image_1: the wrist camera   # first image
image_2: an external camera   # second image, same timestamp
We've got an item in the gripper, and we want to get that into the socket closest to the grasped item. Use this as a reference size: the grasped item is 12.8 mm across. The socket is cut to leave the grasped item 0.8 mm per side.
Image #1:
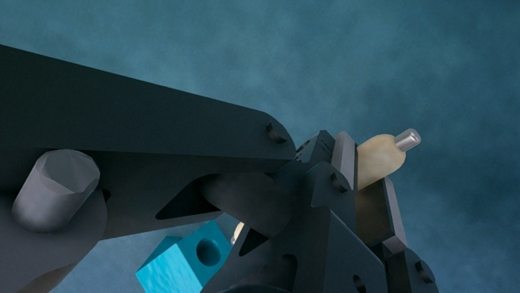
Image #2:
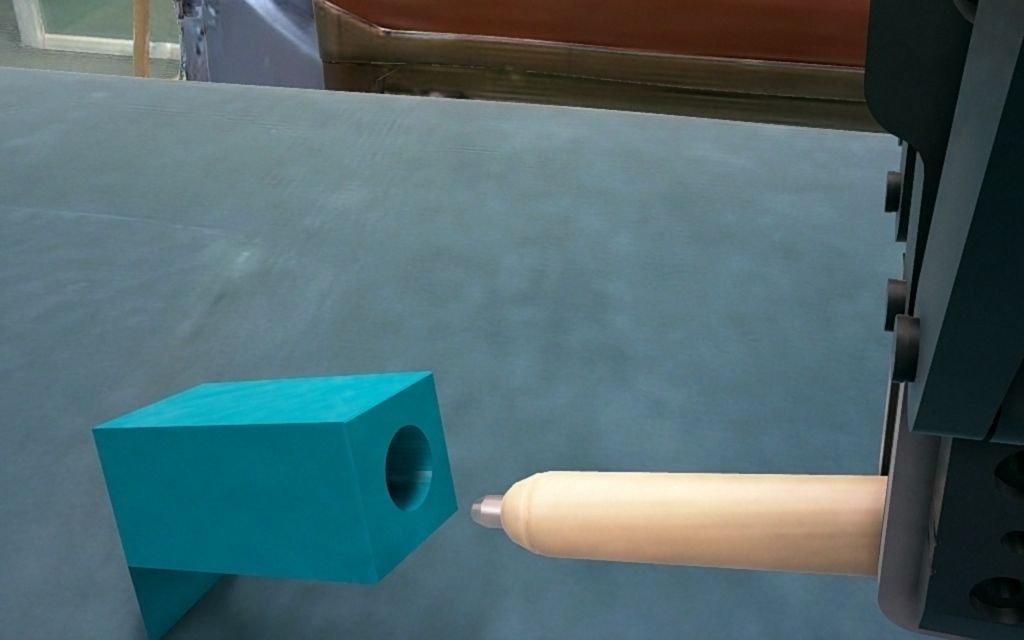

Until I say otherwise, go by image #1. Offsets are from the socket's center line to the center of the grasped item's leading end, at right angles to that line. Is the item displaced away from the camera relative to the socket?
Yes

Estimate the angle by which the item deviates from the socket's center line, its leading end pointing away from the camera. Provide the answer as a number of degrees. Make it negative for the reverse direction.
-1

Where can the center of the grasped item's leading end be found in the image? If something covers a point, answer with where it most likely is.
(233, 242)

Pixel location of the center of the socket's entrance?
(209, 251)

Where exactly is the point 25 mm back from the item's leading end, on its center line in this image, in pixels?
(264, 223)

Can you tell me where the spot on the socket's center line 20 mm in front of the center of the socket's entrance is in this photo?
(230, 238)

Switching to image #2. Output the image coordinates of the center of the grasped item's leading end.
(474, 510)

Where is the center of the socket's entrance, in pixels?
(409, 467)

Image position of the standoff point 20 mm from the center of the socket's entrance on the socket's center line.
(517, 468)

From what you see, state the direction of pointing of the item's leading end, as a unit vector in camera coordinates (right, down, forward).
[-0.90, 0.06, 0.44]

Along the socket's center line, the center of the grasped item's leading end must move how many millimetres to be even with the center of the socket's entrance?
12.4 mm

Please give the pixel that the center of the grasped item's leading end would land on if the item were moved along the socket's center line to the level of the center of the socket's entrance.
(408, 508)

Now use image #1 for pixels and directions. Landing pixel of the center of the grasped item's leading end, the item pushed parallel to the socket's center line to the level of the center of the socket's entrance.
(220, 249)

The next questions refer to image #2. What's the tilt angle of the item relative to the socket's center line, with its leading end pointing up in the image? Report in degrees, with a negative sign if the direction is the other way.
1
